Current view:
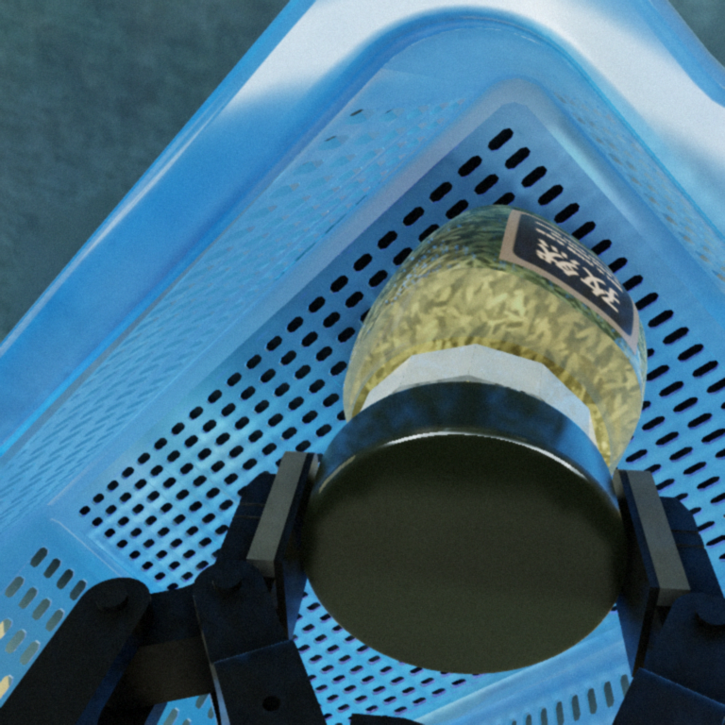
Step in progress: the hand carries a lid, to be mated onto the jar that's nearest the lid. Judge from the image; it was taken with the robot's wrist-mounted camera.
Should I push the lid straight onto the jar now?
Not yet. Tilt the lid's tail end 7° to the left, pivoting on its leading end. Then guide it straight on.
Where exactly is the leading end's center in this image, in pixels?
x=460, y=507
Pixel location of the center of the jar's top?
x=467, y=488
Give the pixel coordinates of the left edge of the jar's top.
x=343, y=458
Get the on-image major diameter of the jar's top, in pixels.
259 px
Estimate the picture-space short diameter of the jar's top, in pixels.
203 px
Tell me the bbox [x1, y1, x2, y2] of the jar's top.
[345, 376, 600, 584]
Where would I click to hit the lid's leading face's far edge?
x=438, y=612
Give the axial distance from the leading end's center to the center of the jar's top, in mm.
6 mm
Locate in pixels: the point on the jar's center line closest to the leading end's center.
x=463, y=505
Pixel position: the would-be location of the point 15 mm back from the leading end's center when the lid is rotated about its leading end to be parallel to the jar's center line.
x=450, y=554
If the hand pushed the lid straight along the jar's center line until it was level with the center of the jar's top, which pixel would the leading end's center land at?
x=464, y=489
